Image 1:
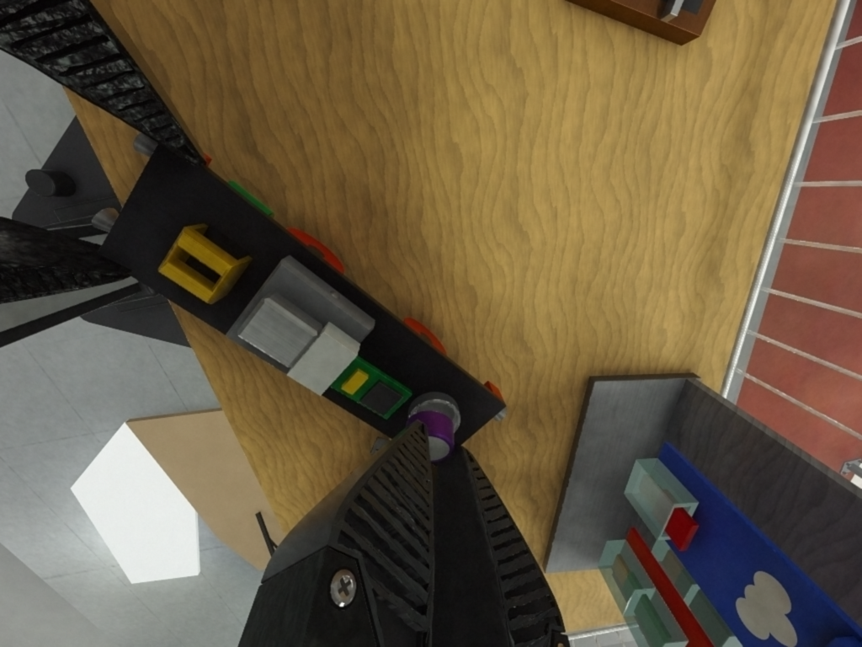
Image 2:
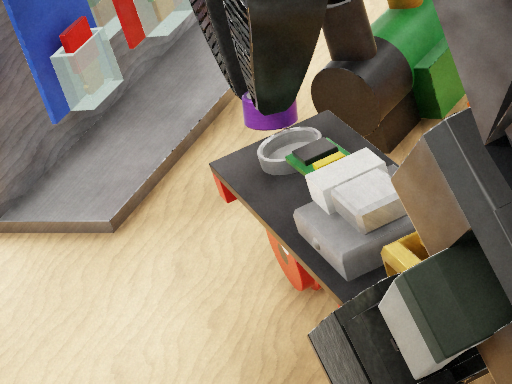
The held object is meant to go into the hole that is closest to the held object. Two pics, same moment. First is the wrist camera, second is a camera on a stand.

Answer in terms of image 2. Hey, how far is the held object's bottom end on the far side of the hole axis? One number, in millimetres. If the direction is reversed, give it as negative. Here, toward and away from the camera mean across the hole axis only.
-11.1
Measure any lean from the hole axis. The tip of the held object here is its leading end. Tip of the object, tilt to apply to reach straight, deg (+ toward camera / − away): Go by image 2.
-6°
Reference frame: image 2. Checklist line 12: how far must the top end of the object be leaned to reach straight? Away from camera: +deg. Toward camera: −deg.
-6°
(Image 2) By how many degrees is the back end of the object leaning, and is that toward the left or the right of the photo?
12°, toward the right.
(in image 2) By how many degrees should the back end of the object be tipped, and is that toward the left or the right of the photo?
12°, toward the left.
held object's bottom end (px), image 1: (430, 425)
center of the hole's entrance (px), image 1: (434, 421)
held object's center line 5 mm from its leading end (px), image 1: (429, 436)
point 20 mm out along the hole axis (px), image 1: (439, 457)
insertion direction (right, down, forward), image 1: [-0.08, -0.40, 0.91]
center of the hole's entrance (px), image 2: (289, 143)
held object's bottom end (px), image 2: (271, 122)
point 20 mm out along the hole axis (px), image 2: (272, 92)
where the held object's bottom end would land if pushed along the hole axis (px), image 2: (283, 160)
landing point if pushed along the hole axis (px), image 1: (427, 400)
